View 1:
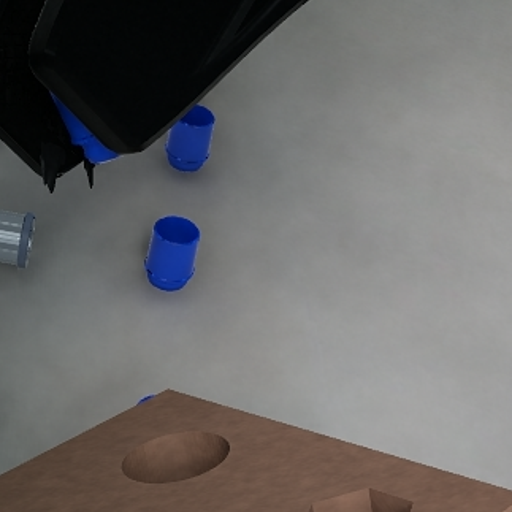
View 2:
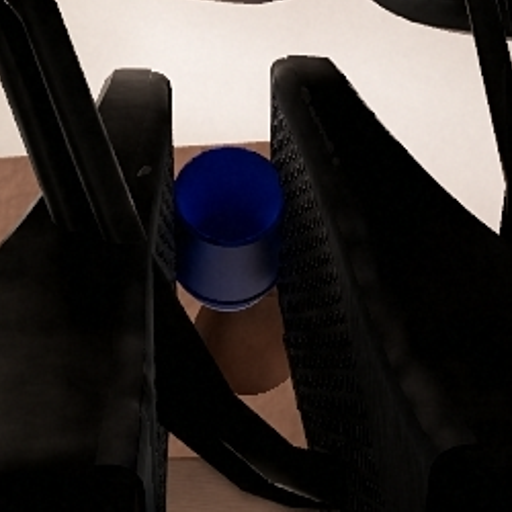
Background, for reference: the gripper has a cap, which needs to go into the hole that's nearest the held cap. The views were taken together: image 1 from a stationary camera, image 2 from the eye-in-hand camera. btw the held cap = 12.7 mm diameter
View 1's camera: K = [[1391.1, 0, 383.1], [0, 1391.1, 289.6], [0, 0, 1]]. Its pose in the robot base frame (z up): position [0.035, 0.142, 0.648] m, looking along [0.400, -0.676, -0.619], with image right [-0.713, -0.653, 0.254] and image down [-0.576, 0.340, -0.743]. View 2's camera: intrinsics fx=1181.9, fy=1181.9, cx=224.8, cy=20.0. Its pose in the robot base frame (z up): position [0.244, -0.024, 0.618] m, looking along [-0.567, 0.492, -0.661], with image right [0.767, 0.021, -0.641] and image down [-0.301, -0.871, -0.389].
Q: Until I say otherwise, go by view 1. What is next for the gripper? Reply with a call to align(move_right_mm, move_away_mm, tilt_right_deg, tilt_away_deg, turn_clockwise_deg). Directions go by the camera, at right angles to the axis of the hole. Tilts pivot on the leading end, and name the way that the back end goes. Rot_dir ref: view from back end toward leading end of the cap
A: align(-0.9, -8.4, 15, -4, 0)
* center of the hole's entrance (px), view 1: [175, 456]
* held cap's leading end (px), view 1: [122, 150]
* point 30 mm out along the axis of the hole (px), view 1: [141, 282]
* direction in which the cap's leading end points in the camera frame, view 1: [0.38, 0.87, 0.32]
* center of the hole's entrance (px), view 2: [249, 334]
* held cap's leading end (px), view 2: [227, 270]
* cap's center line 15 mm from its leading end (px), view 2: [229, 200]
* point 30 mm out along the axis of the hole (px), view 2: [208, 273]
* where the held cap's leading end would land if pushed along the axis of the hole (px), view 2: [291, 372]
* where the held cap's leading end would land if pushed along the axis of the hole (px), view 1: [177, 433]
